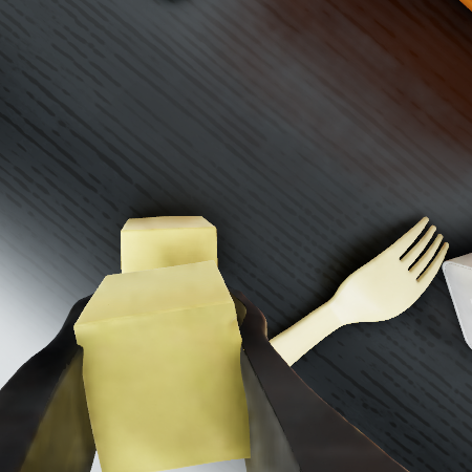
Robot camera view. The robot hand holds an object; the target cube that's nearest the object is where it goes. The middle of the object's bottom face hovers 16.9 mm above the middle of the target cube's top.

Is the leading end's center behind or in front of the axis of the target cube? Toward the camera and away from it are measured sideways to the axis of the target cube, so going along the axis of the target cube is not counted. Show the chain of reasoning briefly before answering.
Leading end at (169, 319), target cube at (169, 276)
Gap along the axis ≈ 16.9 mm
Pushed straight on, it lands at (168, 299)
Its miss has a component of 23.1 px away from the viewer
Scale that way ≈ 2.76 px/mm
Offset = 23.1 / 2.76 = 8.4 mm
Answer: Behind
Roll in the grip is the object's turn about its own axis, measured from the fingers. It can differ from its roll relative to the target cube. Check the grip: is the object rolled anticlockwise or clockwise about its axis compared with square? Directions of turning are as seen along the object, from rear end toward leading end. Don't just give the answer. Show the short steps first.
Across its leading end, its midline runs from (114, 327) to (225, 312)
Square in the fingers, that would run from (113, 320) to (225, 319)
So it's rolled about 8° anticlockwise
Answer: Anticlockwise
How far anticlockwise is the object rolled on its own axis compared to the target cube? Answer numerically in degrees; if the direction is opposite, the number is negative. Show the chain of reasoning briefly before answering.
Across its leading end, its midline runs from (114, 327) to (225, 312)
Matched to the target cube, that would run from (113, 320) to (225, 319)
So it's rolled about 8° anticlockwise
Answer: 8
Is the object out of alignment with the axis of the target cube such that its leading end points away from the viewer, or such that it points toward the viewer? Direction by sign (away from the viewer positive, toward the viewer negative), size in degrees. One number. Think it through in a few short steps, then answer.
If it were straight, the object would be seen about 24° from end-on
It's seen about 24° from end-on
Its rear end leans 24 - 24 = 0°
Answer: 0
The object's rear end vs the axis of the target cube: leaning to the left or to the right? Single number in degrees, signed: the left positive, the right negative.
1
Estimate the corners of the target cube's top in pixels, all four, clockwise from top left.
(119, 229), (217, 227), (219, 322), (123, 323)
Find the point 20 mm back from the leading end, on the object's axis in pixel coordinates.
(168, 355)
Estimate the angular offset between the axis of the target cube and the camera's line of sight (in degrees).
17
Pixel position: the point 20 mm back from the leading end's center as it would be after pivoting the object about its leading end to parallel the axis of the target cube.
(170, 354)
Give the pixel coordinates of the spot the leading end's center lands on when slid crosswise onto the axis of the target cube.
(170, 293)
